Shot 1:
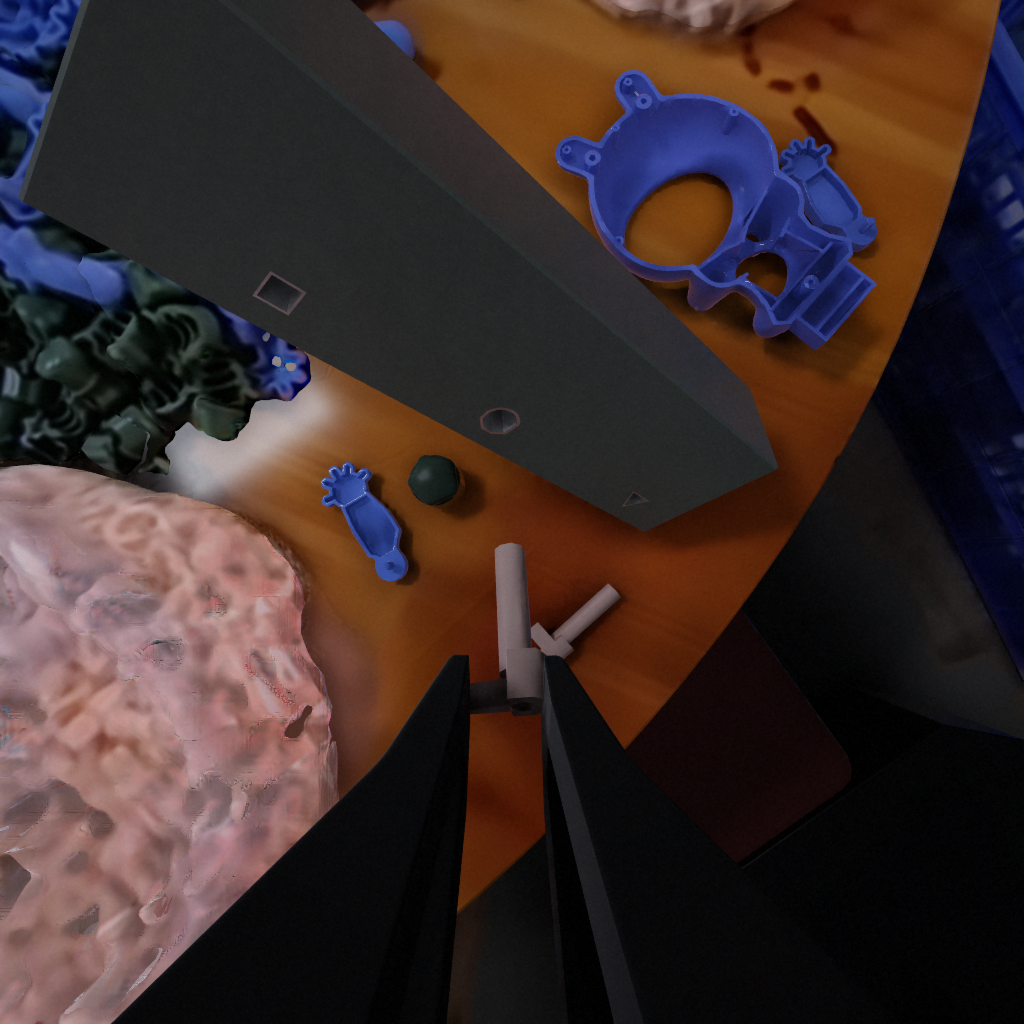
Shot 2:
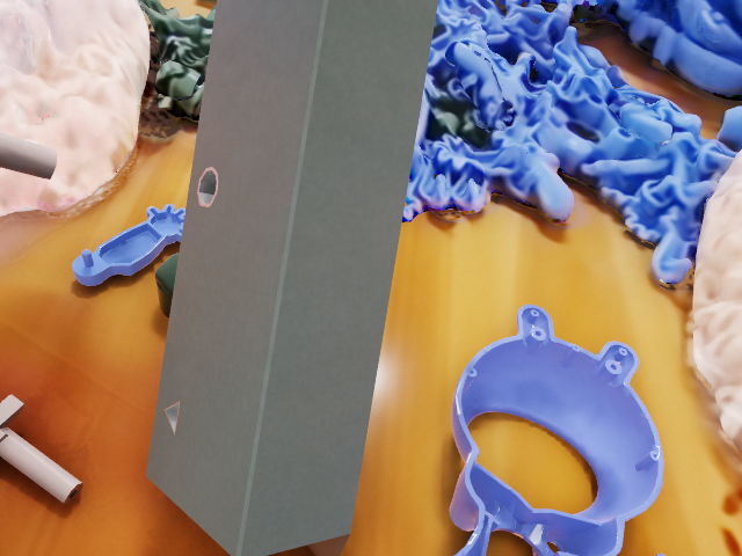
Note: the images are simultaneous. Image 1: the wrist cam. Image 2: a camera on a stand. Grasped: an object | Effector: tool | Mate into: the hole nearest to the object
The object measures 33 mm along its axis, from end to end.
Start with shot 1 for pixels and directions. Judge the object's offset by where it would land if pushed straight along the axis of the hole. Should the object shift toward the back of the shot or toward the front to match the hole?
Toward the front
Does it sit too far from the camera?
Yes.
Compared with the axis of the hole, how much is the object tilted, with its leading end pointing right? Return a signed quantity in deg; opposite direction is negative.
1
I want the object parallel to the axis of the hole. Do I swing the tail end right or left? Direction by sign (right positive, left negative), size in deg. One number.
1
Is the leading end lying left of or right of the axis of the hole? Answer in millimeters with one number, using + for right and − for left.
0.1
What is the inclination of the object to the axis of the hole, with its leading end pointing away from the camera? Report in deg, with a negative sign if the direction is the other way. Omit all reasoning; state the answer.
6
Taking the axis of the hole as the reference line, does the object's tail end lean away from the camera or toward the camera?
Toward
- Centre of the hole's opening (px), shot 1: [499, 421]
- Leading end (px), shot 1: [509, 551]
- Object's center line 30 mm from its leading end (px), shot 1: [517, 693]
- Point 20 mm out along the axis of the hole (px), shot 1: [504, 494]
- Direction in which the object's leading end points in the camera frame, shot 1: [-0.05, -0.79, 0.61]
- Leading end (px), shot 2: [50, 165]
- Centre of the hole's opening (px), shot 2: [207, 187]
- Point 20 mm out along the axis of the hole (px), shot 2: [119, 168]
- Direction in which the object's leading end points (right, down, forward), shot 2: [0.66, 0.17, 0.73]
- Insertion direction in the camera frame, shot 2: [0.72, 0.09, 0.68]
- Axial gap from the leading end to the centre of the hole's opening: 32.5 mm
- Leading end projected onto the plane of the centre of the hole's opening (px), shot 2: [202, 195]
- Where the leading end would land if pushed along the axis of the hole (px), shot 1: [500, 428]
